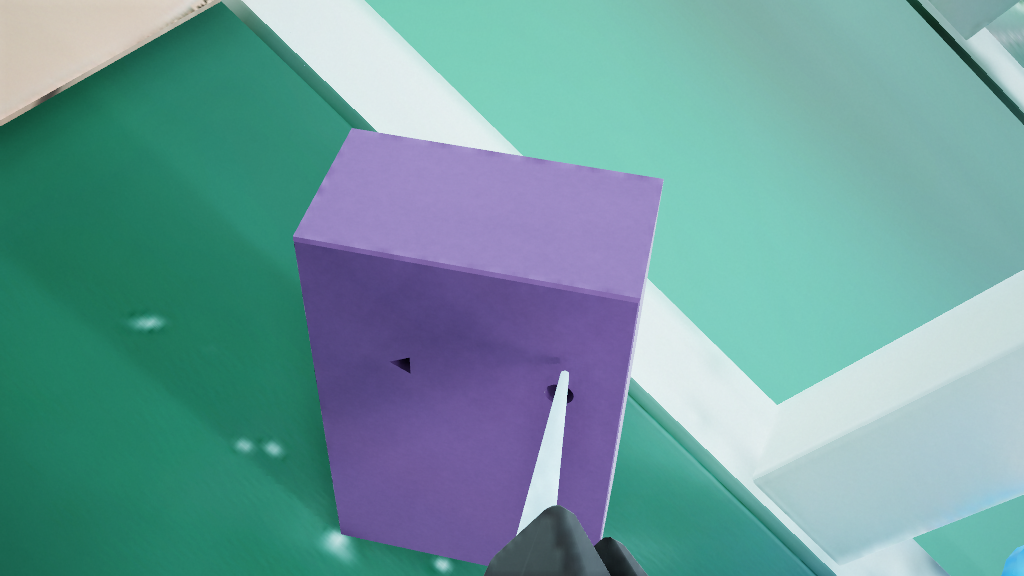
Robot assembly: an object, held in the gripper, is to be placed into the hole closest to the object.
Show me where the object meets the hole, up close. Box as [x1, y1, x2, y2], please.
[430, 266, 740, 576]
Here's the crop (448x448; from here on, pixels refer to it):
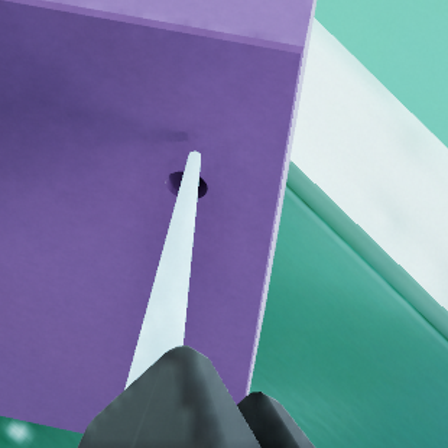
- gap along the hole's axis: 3.0 mm
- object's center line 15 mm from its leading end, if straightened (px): (169, 259)
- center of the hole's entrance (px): (186, 185)
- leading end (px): (195, 155)
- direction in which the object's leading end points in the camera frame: [0.17, -0.66, 0.73]
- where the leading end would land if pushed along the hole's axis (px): (199, 136)
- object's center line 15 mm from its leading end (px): (176, 255)

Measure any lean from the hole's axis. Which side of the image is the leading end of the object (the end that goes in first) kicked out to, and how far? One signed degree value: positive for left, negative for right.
3°

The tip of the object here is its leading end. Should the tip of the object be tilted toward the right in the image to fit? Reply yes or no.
yes
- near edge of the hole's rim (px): (189, 172)

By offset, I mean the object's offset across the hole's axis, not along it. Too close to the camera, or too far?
Too close.
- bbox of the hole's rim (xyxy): [165, 171, 207, 199]

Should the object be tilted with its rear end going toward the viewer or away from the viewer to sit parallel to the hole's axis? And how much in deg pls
4 degrees away

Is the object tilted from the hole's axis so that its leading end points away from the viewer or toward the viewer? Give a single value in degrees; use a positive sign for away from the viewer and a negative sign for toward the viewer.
4
